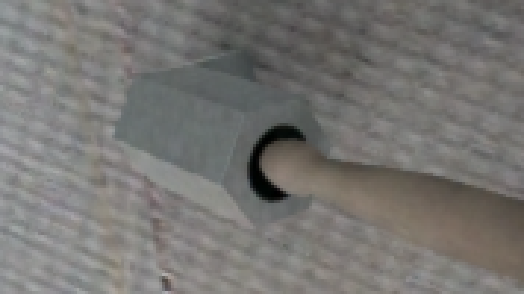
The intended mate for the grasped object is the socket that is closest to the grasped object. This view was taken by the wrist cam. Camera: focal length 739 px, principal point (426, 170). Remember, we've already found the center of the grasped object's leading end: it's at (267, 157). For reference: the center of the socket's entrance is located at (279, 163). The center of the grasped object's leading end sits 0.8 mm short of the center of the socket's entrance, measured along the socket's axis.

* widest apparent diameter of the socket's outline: 73 px
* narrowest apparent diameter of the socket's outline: 54 px
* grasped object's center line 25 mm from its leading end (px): (337, 180)
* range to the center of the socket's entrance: 19.6 cm
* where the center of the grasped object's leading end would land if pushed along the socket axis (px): (265, 156)
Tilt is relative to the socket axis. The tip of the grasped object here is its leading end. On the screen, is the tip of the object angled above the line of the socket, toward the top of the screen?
No
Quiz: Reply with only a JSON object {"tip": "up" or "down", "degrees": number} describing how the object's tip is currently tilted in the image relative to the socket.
{"tip": "down", "degrees": 2}
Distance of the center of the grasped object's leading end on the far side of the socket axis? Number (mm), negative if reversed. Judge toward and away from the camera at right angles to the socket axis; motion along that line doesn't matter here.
-5.5
